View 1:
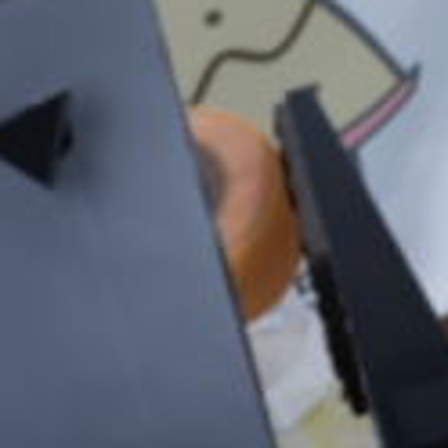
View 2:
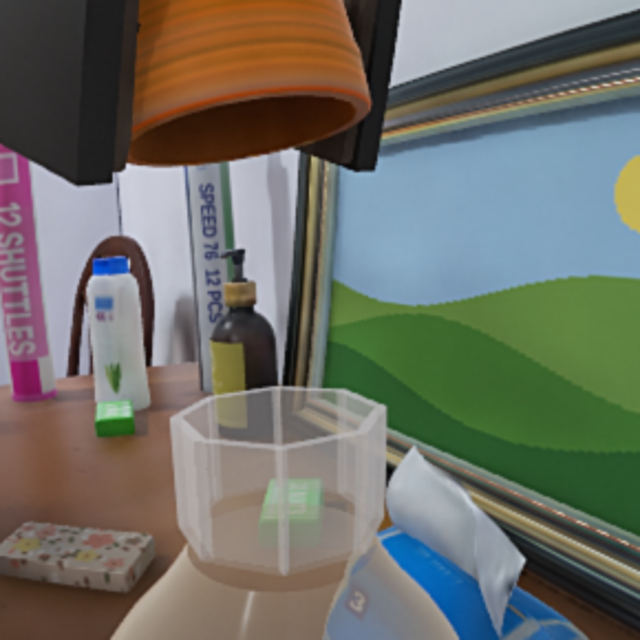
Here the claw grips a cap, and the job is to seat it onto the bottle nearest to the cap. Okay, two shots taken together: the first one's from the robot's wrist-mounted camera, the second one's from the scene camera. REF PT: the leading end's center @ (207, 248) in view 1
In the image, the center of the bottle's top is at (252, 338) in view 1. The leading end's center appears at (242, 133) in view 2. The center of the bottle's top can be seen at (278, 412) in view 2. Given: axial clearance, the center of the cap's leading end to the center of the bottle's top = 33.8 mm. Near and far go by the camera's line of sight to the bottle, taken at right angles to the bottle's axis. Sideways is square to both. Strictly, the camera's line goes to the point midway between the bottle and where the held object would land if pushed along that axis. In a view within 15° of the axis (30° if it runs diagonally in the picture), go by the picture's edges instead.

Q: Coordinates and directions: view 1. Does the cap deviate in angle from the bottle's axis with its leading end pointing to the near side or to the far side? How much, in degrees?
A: 8 degrees to the far side
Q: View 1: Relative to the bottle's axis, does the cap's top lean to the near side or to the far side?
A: near side
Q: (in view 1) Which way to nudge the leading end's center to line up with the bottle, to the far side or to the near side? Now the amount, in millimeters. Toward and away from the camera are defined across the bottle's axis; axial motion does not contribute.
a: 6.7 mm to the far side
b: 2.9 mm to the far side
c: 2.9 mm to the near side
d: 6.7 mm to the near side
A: b
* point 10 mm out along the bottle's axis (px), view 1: (239, 311)
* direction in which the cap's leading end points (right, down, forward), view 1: [0.19, 0.48, 0.86]
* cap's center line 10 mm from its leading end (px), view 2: (226, 57)
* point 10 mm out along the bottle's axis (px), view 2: (274, 331)
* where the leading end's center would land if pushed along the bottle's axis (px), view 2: (260, 409)
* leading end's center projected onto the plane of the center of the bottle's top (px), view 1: (257, 350)
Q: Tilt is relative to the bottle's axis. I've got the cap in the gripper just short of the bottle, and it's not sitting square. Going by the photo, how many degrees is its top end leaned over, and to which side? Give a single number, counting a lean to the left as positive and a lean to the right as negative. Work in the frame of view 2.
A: 6°
